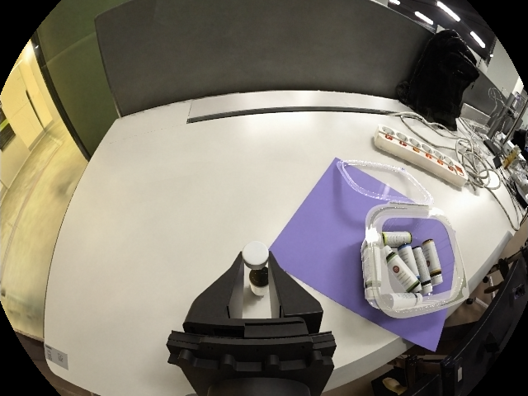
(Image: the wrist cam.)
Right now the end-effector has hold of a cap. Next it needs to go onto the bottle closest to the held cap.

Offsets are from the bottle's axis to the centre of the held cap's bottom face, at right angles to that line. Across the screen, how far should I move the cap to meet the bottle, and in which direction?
3.7 mm to the right
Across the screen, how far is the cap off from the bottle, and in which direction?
3.7 mm to the left
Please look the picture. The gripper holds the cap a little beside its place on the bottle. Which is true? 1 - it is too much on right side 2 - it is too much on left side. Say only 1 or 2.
2
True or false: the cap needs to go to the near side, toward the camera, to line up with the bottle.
True
